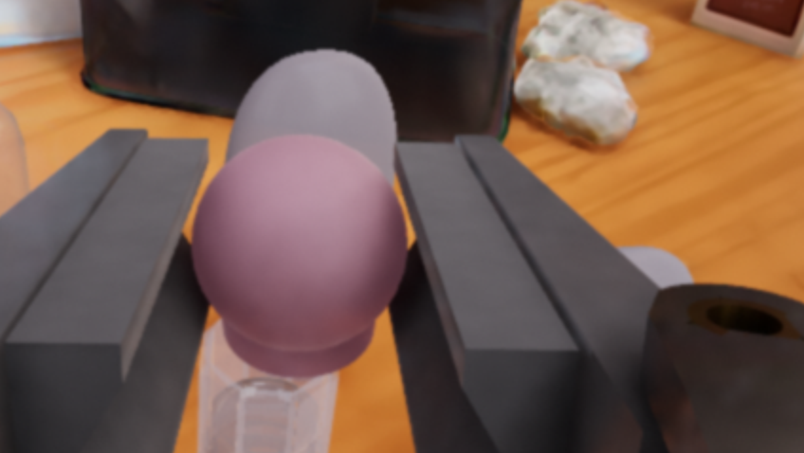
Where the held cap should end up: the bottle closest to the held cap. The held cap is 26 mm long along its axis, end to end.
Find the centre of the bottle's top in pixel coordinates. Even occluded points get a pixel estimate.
(270, 348)
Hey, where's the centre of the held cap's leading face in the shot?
(298, 323)
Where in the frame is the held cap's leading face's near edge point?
(294, 379)
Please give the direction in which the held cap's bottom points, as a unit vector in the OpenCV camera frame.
[-0.03, 0.78, 0.63]
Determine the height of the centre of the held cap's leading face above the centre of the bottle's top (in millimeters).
4
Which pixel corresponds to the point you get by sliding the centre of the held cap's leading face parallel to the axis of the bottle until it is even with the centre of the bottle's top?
(296, 344)
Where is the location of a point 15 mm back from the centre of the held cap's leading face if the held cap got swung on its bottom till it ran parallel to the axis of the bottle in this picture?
(308, 228)
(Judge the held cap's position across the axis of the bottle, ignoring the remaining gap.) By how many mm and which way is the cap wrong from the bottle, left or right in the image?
3 mm right
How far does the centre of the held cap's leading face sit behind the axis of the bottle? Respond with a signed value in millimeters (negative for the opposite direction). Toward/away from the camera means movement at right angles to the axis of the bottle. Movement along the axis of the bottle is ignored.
1
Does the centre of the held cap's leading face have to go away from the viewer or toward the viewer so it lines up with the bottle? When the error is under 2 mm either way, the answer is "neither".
neither
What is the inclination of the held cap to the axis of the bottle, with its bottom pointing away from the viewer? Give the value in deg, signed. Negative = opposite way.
1.6
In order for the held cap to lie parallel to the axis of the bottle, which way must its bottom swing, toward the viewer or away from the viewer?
toward
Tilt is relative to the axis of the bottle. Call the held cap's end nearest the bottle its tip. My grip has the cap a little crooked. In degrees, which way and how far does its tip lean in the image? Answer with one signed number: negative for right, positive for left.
-3.6°
